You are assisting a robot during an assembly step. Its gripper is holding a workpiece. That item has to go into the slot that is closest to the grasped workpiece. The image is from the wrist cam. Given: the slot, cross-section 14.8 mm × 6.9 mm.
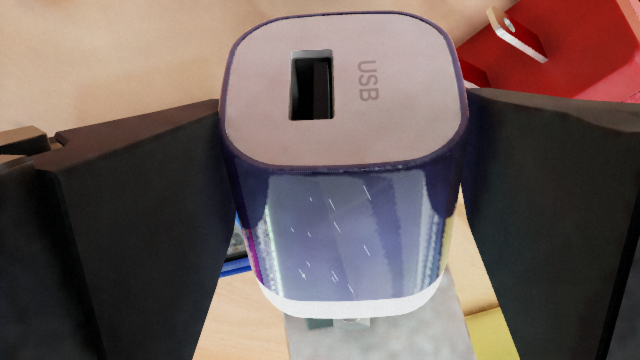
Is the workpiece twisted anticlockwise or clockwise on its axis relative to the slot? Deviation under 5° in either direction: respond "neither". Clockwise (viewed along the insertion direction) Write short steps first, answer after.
Across its leading end, its midline runs from (333, 296) to (367, 295)
Matched to the slot, that would run from (334, 298) to (367, 292)
So it's rolled about 10° clockwise
Answer: Clockwise
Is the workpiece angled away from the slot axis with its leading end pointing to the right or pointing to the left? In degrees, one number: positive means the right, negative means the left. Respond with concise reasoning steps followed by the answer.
Leading end at (350, 295)
50 mm back along its center line: (341, 87)
If it were straight, that would be at (377, 148)
The difference has a component of 43.5 px to the left
At about 8.37 px/mm, that's 43.5 / 8.37 = 5.2 mm
Its tail end leans asin(5.2 / 50) = 6° that way, so its leading end points to the right
Answer: 6
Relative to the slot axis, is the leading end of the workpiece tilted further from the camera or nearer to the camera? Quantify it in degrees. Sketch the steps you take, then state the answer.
If it were straight, the workpiece would be seen about 20° from end-on
It's seen about 31° from end-on
Its tail end leans 31 - 20 = 11° further from the camera, so its leading end points nearer to the camera
Answer: Nearer, 11°
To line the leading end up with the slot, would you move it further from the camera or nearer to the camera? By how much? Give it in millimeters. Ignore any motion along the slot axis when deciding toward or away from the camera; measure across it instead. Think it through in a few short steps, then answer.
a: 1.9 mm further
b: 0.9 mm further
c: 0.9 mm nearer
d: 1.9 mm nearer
Leading end at (350, 295), slot at (318, 289)
Gap along the axis ≈ 4.2 mm
Pushed straight in, it lands at (349, 303)
Its miss has a component of 9.4 px nearer to the camera
Scale that way ≈ 5.08 px/mm
Offset = 9.4 / 5.08 = 1.9 mm
Answer: a
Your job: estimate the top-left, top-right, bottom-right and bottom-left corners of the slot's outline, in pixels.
(294, 257), (329, 251), (344, 324), (307, 330)
